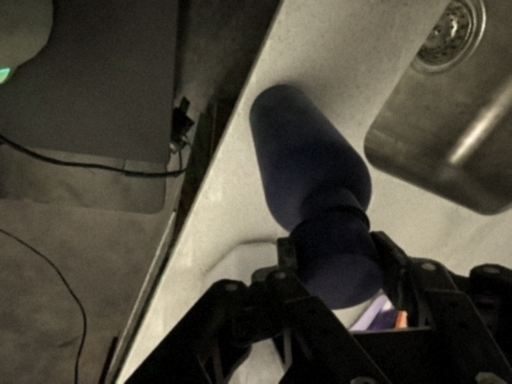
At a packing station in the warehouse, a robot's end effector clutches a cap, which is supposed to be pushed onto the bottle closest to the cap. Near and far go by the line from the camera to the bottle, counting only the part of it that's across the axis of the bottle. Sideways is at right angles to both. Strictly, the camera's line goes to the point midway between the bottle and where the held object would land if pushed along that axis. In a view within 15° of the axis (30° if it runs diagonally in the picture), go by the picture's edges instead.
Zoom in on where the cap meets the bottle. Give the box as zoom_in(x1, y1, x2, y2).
zoom_in(220, 160, 420, 360)
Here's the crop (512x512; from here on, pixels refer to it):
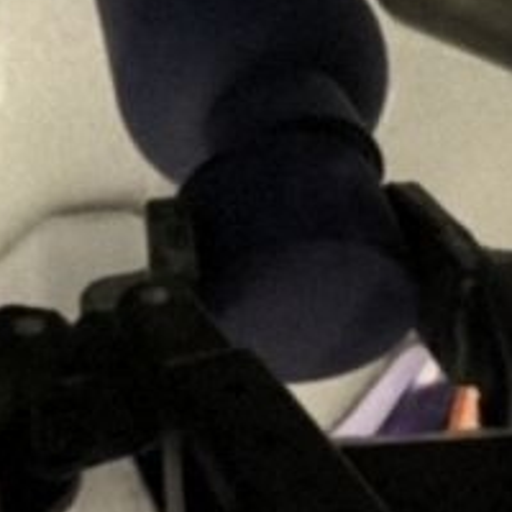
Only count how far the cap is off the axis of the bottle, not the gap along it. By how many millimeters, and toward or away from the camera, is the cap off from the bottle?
7.4 mm toward the camera.
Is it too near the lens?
Yes
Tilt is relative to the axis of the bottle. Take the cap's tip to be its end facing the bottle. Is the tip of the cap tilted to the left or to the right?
The tip is tilted to the right.
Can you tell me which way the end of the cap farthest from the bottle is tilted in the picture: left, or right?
Left
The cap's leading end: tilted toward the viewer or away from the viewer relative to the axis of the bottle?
toward
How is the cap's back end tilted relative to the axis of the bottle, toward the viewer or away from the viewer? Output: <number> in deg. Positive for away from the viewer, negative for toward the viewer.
5
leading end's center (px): (275, 208)
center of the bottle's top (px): (302, 184)
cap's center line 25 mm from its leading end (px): (300, 309)
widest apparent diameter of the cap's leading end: 211 px
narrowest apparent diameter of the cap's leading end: 142 px
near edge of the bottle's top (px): (274, 123)
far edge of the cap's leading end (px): (305, 268)
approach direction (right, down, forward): [-0.08, -0.50, 0.86]
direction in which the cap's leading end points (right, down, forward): [-0.01, -0.61, 0.79]
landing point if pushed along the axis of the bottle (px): (260, 174)
